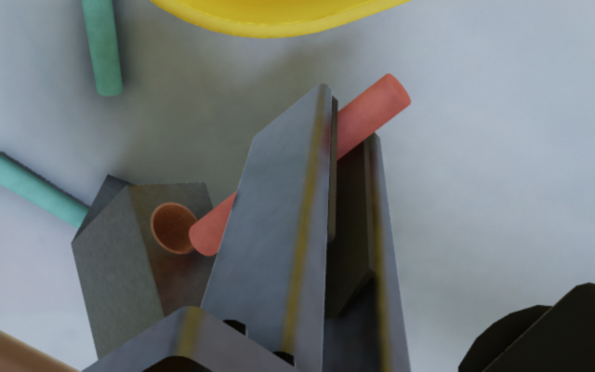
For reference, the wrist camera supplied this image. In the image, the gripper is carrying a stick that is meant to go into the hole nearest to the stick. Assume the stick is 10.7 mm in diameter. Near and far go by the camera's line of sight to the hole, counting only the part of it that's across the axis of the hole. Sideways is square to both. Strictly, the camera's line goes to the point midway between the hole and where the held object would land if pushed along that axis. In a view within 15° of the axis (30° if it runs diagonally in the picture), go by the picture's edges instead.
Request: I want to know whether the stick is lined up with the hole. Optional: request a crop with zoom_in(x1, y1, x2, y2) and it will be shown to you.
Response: zoom_in(110, 210, 250, 350)
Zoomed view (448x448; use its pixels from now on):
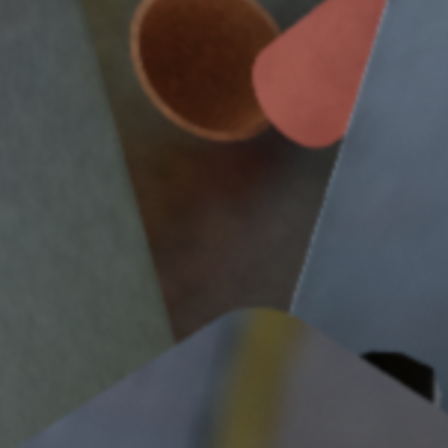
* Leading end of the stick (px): (296, 98)
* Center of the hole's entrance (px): (213, 56)
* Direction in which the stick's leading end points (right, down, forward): [-0.72, 0.54, 0.44]
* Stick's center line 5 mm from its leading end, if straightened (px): (324, 76)
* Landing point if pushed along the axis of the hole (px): (265, 120)

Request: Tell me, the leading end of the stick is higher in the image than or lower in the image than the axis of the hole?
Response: Lower

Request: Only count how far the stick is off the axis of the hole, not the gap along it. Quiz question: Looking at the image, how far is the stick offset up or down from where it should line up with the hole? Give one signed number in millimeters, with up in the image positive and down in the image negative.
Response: -7.8 mm

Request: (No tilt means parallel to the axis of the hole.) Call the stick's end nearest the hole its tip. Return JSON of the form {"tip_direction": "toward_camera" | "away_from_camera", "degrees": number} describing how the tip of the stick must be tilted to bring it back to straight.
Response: {"tip_direction": "away_from_camera", "degrees": 14}

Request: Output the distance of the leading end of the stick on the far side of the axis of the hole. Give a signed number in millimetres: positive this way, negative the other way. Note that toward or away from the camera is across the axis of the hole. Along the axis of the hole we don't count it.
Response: 0.1
